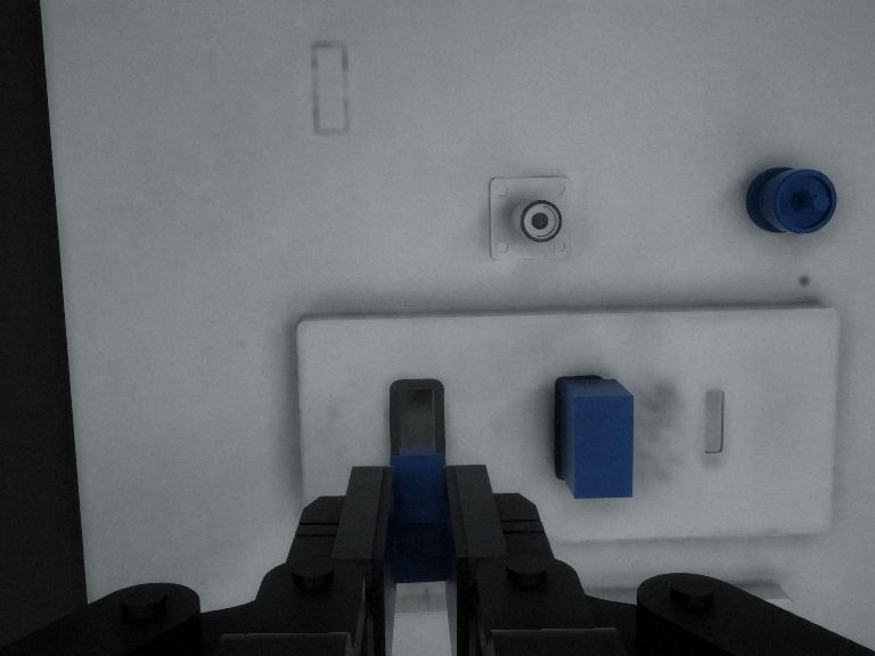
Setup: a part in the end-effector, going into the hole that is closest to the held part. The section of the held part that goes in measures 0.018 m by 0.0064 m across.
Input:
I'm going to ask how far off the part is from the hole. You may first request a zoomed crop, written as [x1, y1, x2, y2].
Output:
[260, 330, 560, 630]
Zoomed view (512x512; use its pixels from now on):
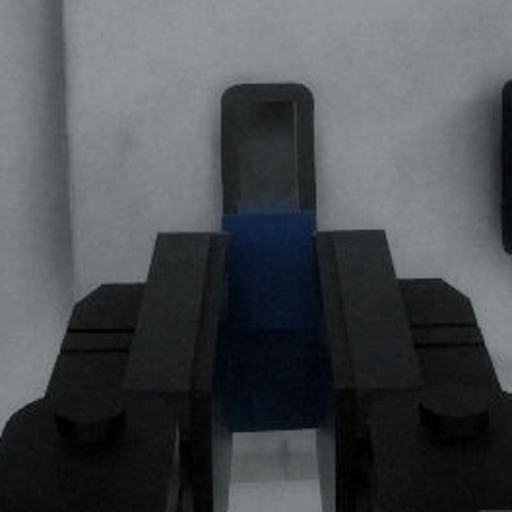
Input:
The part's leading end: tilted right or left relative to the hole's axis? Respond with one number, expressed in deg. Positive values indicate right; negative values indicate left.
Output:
+1
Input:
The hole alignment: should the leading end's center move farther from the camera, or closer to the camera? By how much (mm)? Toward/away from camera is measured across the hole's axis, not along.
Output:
Closer, 2 mm
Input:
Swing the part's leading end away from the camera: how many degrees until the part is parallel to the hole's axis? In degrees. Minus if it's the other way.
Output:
+1
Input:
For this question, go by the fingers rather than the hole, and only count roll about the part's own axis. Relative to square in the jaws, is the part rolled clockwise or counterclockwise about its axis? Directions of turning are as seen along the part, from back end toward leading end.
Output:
Counterclockwise
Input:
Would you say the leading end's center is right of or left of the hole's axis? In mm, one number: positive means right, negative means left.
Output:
0
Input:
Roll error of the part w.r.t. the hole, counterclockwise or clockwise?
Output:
Counterclockwise
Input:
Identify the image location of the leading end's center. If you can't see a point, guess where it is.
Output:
(272,279)
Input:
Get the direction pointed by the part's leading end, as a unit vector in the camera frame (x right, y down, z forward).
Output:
[-0.02, -0.17, 0.99]
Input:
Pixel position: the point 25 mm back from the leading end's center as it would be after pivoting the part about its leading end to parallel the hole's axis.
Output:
(278,368)
